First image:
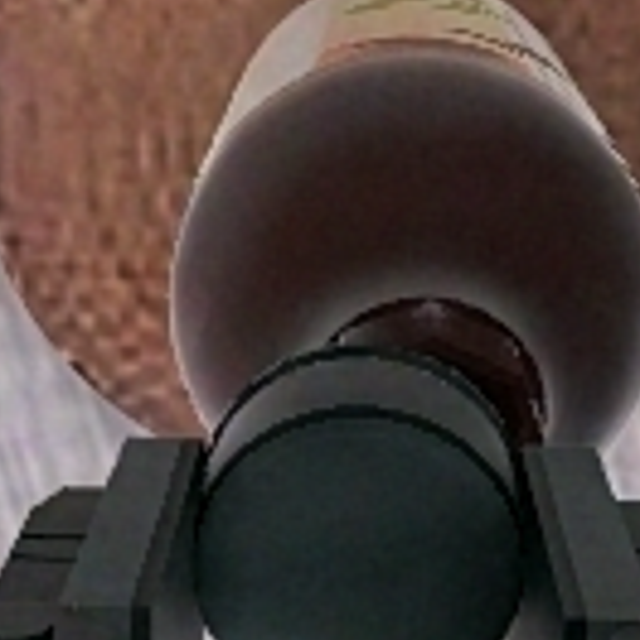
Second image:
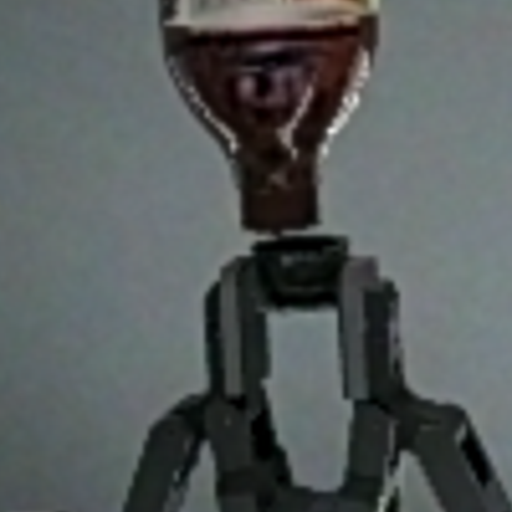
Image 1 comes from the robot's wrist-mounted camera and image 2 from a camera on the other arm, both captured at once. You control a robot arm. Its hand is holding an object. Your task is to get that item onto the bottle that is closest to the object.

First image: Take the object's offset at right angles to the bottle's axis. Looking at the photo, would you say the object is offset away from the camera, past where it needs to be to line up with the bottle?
Yes

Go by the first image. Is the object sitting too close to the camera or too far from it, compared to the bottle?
Too far
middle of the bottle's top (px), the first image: [426, 454]
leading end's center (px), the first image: [360, 492]
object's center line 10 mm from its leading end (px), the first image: [359, 535]
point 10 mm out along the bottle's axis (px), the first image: [429, 493]
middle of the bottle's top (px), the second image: [280, 226]
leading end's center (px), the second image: [299, 244]
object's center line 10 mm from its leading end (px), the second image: [302, 278]
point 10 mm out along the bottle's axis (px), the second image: [282, 259]
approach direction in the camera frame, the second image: [-0.03, -0.97, -0.25]
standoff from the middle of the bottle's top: 5 mm
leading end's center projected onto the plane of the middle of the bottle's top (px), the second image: [298, 227]
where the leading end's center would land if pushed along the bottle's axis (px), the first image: [361, 473]

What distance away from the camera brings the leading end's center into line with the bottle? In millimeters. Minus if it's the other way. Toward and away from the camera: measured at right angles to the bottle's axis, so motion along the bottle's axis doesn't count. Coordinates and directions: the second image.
+4
